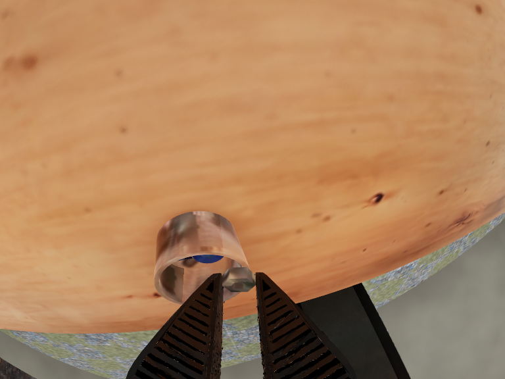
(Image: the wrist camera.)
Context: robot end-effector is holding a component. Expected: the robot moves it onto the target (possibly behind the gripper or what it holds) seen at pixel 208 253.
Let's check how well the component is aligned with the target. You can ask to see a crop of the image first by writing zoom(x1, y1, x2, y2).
zoom(140, 160, 270, 290)
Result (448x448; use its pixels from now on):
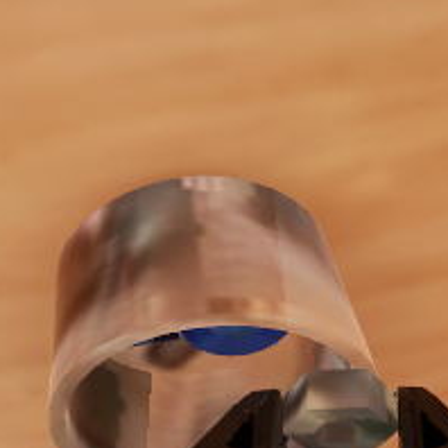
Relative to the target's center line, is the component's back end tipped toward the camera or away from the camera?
away
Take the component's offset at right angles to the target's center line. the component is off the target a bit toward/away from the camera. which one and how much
toward, 8.4 mm
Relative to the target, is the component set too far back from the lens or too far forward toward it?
Too far forward toward the lens, 8.4 mm.
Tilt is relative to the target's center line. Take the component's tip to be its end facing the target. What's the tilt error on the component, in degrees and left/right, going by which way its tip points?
10.0° right
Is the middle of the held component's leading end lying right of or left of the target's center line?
right
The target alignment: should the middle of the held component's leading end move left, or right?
left
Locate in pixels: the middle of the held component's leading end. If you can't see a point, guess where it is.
(340, 394)
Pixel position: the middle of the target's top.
(237, 321)
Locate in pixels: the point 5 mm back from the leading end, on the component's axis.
(340, 432)
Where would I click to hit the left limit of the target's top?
(179, 329)
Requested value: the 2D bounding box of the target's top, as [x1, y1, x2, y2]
[179, 282, 294, 356]
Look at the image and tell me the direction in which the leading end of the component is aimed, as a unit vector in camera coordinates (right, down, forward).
[-0.04, -0.65, 0.76]
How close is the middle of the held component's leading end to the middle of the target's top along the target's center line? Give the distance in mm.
20.4 mm
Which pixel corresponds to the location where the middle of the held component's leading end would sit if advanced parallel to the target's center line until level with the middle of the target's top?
(313, 268)
